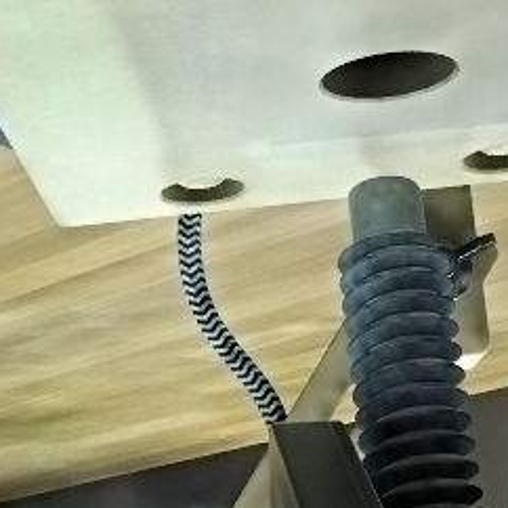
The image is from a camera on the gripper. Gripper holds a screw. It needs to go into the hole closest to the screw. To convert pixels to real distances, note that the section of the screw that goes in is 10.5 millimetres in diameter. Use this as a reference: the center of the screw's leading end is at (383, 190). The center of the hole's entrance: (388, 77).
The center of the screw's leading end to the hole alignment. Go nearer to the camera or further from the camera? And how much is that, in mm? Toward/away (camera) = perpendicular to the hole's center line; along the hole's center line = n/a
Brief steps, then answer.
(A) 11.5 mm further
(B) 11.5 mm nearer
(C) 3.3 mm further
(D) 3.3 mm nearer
Leading end at (383, 190), hole at (388, 77)
Gap along the axis ≈ 13.4 mm
Pushed straight in, it lands at (369, 68)
Its miss has a component of 11.0 px nearer to the camera
Scale that way ≈ 3.32 px/mm
Offset = 11.0 / 3.32 = 3.3 mm
Answer: C
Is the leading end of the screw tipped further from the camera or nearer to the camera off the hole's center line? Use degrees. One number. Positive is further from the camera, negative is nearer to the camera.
10
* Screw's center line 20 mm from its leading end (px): (406, 370)
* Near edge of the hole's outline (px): (386, 53)
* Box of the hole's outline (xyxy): [322, 52, 456, 100]
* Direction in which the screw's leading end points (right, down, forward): [-0.03, -0.90, 0.43]
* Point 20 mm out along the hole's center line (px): (409, 257)
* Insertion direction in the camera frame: [-0.06, -0.96, 0.28]
